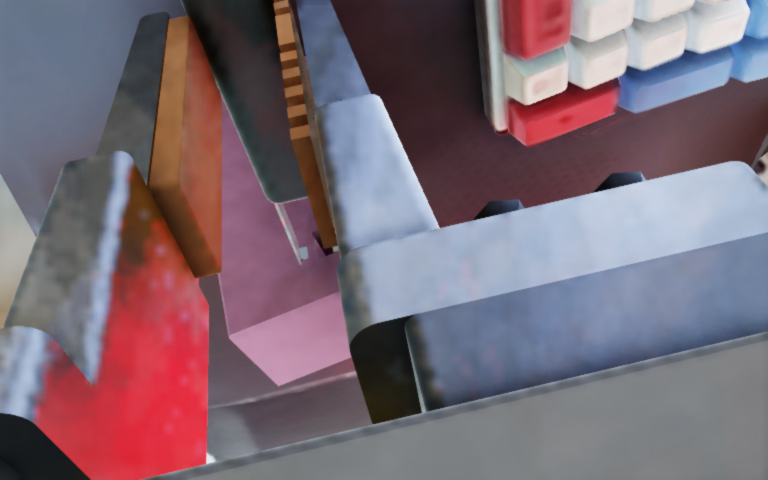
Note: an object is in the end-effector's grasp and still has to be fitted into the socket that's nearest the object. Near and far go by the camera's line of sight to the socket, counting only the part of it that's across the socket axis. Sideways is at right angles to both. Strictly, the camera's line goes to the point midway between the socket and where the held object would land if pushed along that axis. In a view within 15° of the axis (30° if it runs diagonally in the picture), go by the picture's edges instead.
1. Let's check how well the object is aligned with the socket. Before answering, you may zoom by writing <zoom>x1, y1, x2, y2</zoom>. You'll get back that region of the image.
<zoom>220, 170, 420, 370</zoom>
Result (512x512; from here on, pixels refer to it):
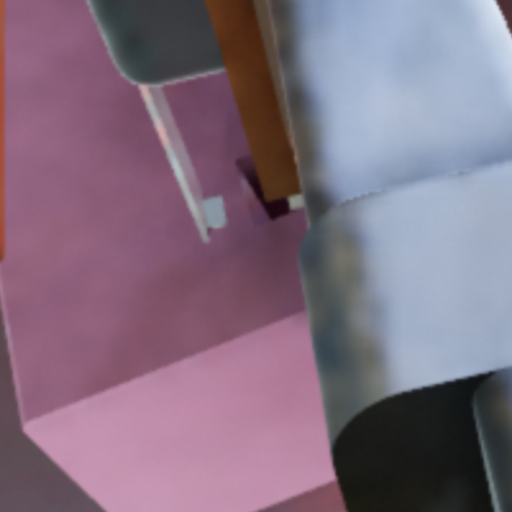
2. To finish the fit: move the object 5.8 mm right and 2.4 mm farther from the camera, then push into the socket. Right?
No. Swing the object's back end 6.7 degrees left and 7.3 degrees farther from the camera, pivoting on its leading end. Turn it 5.0 degrees counterclockwise, as seen from its back end. Then make that move, and slide it straight in.
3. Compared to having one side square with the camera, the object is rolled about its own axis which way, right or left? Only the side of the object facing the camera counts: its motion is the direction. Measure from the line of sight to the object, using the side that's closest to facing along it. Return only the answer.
left
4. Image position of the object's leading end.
(256, 204)
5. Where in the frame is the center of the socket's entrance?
(307, 168)
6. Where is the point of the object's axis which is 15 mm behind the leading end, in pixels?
(226, 117)
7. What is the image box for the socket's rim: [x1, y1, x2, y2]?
[234, 110, 382, 227]
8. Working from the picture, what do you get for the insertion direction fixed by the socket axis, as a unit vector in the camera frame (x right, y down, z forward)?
[0.25, 0.54, 0.81]
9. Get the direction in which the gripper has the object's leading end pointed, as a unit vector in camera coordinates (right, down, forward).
[0.09, 0.50, 0.86]
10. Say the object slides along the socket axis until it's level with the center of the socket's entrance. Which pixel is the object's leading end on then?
(264, 216)
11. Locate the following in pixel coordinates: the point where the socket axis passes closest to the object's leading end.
(300, 155)
